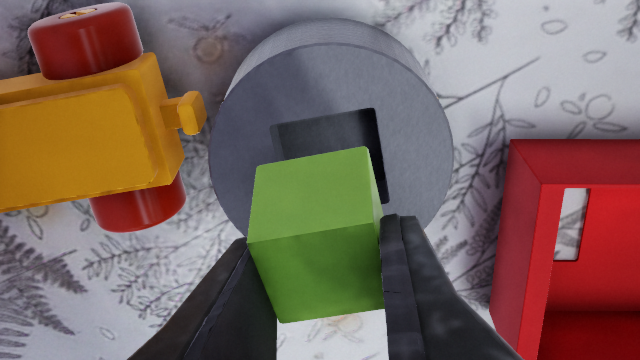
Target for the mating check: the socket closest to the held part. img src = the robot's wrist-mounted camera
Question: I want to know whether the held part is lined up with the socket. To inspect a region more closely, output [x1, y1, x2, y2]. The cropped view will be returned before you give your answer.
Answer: [100, 0, 430, 330]
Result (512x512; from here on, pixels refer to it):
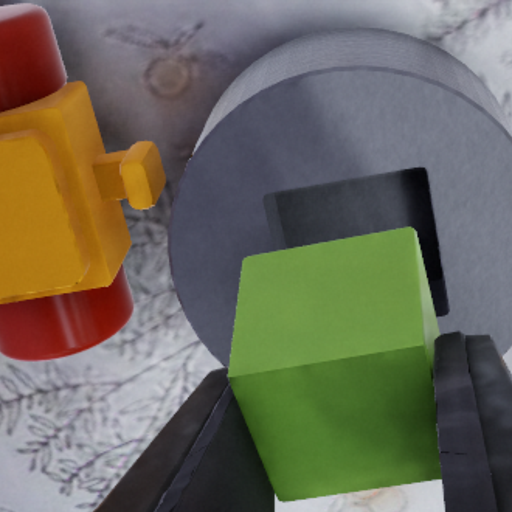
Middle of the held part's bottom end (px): (346, 305)
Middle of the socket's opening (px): (358, 256)
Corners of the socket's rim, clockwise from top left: (261, 194), (426, 165), (450, 314), (295, 340)
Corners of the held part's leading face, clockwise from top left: (240, 254), (414, 222), (444, 353), (286, 379)
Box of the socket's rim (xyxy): [261, 165, 450, 340]
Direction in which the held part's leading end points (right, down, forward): [0.00, -0.62, 0.78]
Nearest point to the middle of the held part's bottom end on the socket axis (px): (358, 318)
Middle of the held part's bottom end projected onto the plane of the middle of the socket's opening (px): (347, 244)
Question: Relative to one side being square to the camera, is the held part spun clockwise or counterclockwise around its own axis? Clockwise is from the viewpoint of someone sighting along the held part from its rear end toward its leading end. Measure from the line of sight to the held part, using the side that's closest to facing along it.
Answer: Counterclockwise
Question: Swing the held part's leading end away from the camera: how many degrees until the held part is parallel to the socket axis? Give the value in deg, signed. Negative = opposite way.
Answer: 14
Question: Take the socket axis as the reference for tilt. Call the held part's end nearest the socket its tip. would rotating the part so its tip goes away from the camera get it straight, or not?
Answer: yes
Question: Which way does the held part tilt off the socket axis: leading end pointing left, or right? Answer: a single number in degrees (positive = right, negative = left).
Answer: 0
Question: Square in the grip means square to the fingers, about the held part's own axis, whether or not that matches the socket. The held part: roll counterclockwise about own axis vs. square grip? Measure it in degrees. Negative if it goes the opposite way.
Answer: 1
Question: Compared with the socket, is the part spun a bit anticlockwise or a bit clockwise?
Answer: anticlockwise
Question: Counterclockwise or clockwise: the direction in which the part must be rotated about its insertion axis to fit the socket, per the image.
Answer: clockwise
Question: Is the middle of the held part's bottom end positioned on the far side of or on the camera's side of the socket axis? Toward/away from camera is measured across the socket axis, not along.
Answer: Camera's side
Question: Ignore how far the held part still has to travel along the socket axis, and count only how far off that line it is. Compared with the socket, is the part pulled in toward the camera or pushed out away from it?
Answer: Pulled in
